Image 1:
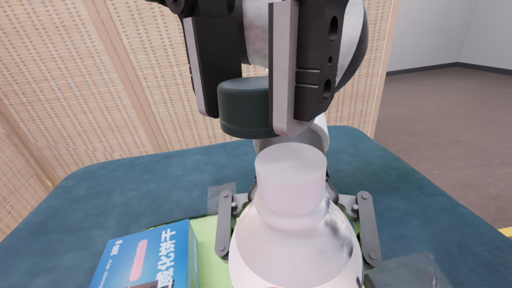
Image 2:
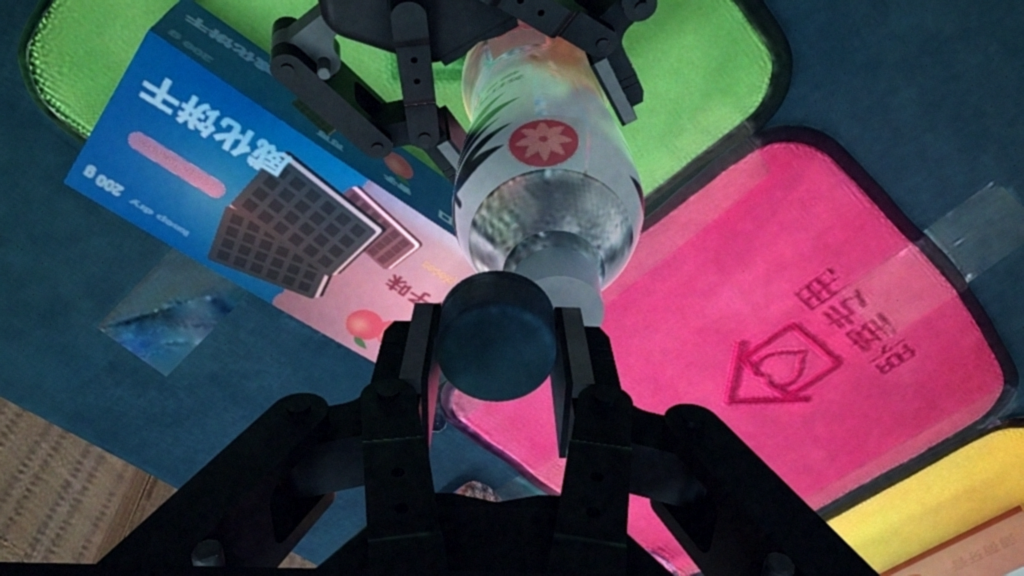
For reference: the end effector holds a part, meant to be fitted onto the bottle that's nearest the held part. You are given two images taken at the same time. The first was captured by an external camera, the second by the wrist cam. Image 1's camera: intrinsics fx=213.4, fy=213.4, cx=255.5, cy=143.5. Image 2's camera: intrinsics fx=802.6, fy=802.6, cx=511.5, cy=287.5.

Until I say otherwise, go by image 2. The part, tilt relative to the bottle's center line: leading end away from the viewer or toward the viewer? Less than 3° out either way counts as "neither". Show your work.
Leading end at (497, 320)
10 mm back along its center line: (496, 340)
If it were straight, that would be at (496, 343)
The difference has a component of 2.5 px toward the viewer
At about 2.97 px/mm, that's 2.5 / 2.97 = 0.8 mm
Its back end leans asin(0.8 / 10) = 5° that way, so its leading end points away from the viewer
So: away

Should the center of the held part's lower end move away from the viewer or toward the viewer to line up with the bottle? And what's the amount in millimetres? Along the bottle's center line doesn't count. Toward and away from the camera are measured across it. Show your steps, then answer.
Image 2: leading end at (497, 320), bottle at (557, 314)
Image 1: leading end at (258, 124), bottle at (289, 159)
Let g be the gap along the axis, d the offset away from image 2's camera, and s the offset to the right in image 2
s ≈ -17.0 mm
In image 2 it looks -0.1 mm out along the axis: 0.6 g + 0.8 d + 0.05 s = -0.1
In image 1 it looks 15.0 mm out along the axis: 0.83 g - 0.5 d - 0.25 s = 15.0
Solving: g = 9.3 mm, d = -6.0 mm
So: 6.0 mm away

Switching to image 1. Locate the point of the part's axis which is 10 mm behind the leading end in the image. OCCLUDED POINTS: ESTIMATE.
(257, 101)

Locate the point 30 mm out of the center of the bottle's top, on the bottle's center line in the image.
(287, 80)

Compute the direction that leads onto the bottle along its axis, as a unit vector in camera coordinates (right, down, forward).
[0.10, 0.87, 0.49]

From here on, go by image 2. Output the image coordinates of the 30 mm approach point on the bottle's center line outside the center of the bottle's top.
(564, 384)

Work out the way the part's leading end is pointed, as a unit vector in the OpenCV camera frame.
[-0.01, -0.50, 0.87]

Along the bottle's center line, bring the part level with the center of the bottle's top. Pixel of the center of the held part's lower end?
(497, 300)

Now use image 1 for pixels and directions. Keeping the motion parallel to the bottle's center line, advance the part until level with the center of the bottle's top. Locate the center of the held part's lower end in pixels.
(260, 143)
